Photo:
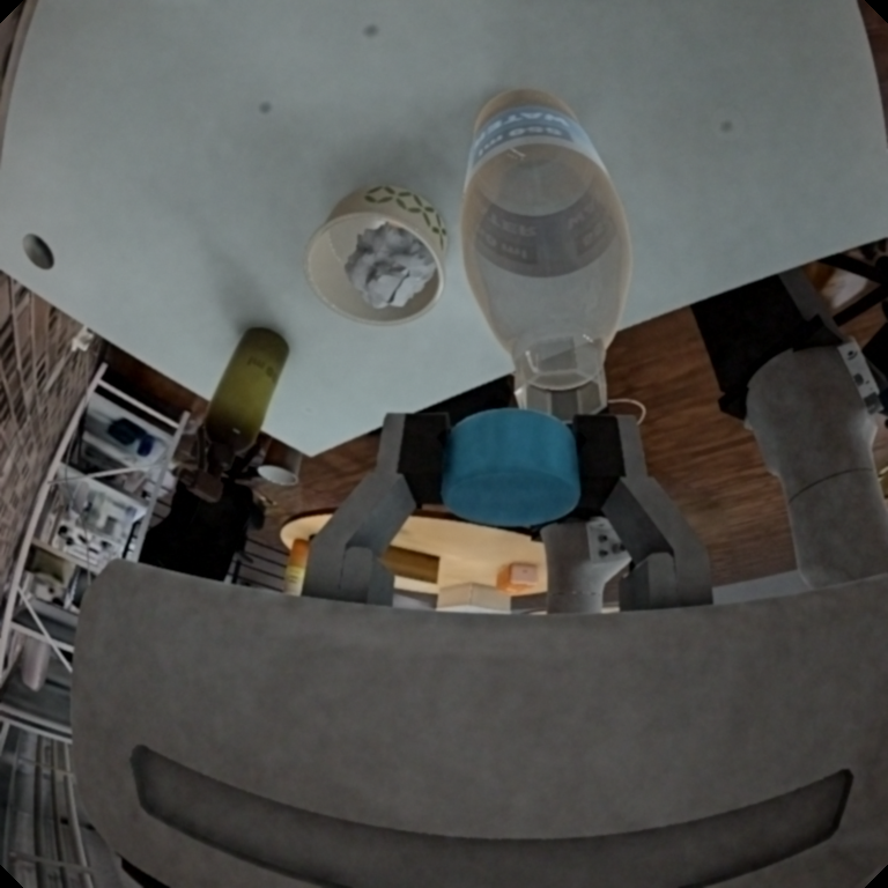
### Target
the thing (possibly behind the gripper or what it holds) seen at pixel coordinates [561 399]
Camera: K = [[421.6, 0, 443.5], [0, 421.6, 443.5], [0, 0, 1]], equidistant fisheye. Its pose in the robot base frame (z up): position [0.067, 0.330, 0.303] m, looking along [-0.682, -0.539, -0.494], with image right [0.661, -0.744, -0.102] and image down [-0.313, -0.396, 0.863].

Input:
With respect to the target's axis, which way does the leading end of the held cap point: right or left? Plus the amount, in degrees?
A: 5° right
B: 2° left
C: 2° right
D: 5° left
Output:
B

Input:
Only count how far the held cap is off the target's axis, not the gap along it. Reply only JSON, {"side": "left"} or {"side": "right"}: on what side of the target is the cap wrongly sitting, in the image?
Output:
{"side": "left"}

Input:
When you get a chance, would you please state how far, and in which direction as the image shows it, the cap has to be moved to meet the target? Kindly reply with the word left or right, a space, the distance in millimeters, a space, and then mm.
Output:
right 13.1 mm

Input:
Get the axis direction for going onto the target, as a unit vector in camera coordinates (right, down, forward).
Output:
[0.10, -0.86, 0.49]

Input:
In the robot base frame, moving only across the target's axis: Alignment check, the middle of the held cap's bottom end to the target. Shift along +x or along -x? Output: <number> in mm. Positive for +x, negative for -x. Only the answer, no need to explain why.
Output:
7.8

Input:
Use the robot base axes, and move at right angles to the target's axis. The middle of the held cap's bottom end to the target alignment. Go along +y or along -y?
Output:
-y

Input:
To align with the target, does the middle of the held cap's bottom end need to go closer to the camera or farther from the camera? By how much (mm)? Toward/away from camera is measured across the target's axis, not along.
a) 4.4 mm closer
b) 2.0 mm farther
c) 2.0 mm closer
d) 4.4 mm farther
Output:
d

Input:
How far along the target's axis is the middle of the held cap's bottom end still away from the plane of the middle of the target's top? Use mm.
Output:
16.4 mm

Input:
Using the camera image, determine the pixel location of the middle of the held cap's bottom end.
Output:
[510, 445]

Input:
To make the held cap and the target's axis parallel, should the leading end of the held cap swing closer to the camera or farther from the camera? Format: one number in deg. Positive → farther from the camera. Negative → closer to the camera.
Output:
-2

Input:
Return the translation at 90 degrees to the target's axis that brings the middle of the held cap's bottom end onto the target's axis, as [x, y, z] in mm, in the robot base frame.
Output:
[7.8, -11.4, 0.0]

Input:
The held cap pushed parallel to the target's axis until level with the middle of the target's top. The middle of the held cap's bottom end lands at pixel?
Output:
[511, 390]

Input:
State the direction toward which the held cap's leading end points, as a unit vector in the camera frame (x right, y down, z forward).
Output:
[0.08, -0.85, 0.53]

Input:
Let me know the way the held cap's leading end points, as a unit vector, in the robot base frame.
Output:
[-0.05, -0.01, -1.00]
